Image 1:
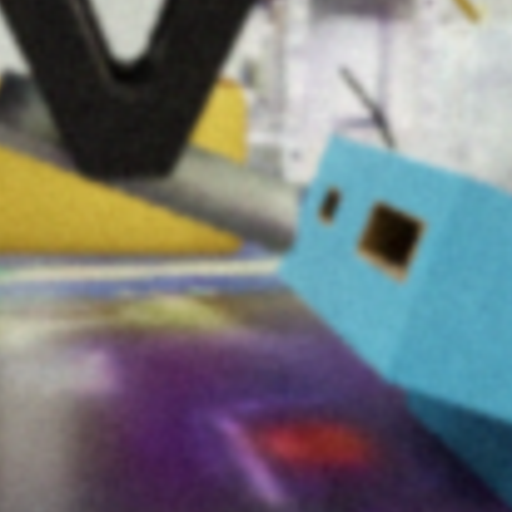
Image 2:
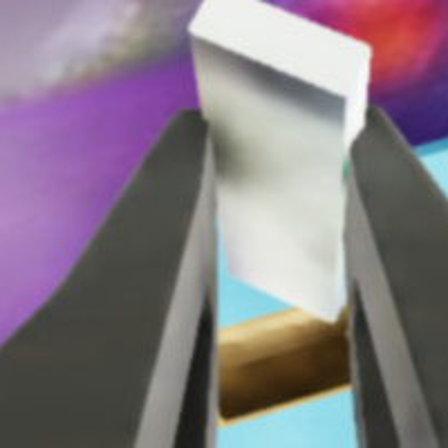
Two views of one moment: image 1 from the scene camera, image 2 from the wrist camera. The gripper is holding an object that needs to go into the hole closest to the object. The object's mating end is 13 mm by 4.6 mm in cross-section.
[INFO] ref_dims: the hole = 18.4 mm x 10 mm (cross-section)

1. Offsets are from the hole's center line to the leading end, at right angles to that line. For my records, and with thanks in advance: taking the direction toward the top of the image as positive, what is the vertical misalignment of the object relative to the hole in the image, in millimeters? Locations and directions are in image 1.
-2.9 mm

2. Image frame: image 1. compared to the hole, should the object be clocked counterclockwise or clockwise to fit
counterclockwise

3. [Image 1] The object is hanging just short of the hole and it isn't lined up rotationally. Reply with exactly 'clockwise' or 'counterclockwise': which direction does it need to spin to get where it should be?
counterclockwise

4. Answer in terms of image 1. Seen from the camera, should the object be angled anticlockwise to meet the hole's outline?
Yes

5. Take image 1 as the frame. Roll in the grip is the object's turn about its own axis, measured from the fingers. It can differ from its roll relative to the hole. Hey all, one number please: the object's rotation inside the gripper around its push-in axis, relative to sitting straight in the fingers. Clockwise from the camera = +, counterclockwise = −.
27°

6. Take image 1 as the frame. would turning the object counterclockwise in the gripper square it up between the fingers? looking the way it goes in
yes

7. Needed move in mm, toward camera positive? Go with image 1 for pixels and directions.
1.8 mm

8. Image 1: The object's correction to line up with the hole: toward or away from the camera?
Toward

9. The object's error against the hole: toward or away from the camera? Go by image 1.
Away
